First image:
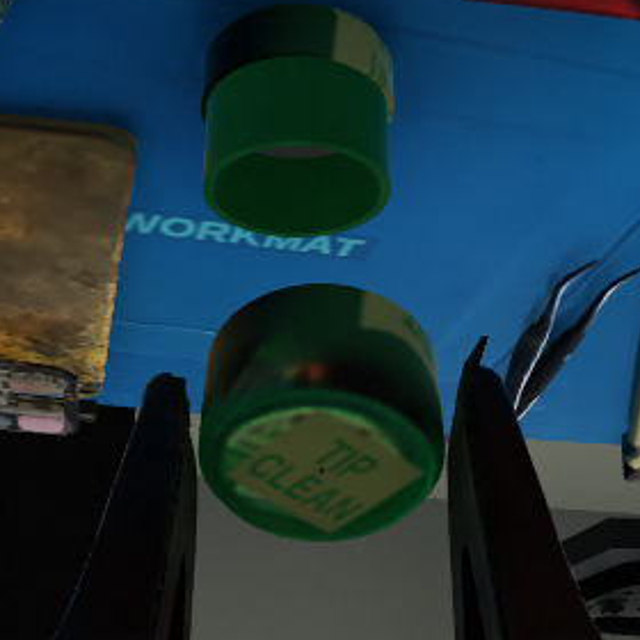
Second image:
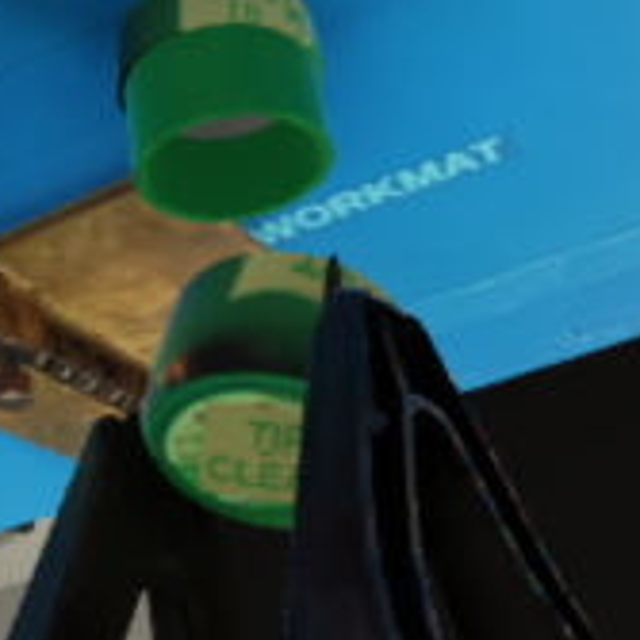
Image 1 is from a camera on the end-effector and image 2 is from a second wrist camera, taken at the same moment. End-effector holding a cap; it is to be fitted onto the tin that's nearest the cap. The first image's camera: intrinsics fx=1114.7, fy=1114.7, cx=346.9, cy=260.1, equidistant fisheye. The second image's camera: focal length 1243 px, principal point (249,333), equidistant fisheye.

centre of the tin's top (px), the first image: (296,192)
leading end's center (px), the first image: (321,375)
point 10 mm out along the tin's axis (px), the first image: (296,256)
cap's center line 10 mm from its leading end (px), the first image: (321,429)
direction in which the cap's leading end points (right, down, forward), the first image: [-0.02, -0.58, 0.81]
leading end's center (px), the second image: (291,346)
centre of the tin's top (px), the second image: (233,169)
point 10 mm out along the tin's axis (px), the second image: (244,235)
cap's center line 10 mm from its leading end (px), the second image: (277,408)
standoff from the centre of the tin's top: 26.6 mm
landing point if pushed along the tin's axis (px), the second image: (260,161)
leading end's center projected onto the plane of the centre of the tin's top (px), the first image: (320,198)
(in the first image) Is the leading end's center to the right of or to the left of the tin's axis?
right
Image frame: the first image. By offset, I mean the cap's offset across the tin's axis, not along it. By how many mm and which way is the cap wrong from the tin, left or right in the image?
3.3 mm right
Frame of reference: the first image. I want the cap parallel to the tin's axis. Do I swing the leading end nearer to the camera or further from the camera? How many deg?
27° nearer
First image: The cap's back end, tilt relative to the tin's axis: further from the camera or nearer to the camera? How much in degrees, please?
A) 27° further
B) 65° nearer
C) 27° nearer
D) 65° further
C
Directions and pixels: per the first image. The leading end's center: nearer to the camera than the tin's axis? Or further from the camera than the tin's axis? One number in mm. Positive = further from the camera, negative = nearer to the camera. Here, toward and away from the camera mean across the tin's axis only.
1.5
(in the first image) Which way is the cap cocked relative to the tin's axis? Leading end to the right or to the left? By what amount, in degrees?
1° right
